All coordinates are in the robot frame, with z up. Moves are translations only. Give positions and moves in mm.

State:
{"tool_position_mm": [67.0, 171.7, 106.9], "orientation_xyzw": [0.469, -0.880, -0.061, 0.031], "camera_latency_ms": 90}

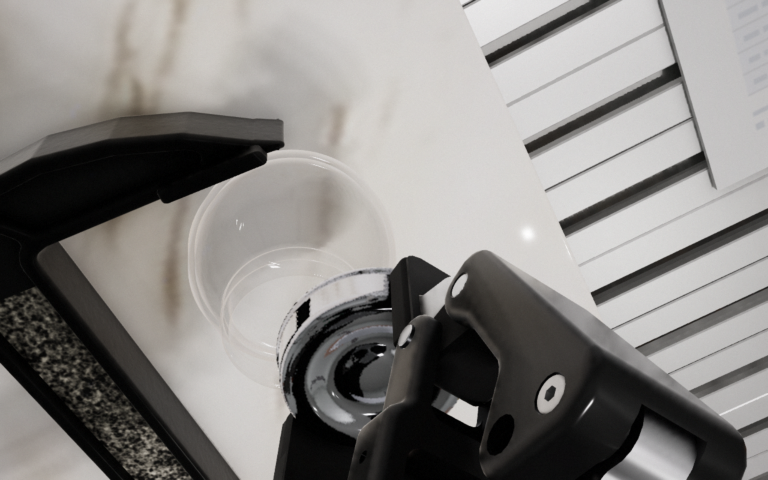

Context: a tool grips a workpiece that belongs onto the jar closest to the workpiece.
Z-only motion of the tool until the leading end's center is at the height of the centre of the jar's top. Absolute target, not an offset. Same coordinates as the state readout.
[67.0, 171.7, 80.9]
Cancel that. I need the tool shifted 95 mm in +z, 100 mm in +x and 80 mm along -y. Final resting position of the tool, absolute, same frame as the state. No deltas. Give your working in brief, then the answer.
Now at [67.0, 171.7, 106.9]
Move by [100.0, -80.0, 95.0]
x: 67.0 + 100.0 = 167.0
y: 171.7 - 80.0 = 91.7
z: 106.9 + 95.0 = 201.9
Answer: [167.0, 91.7, 201.9]
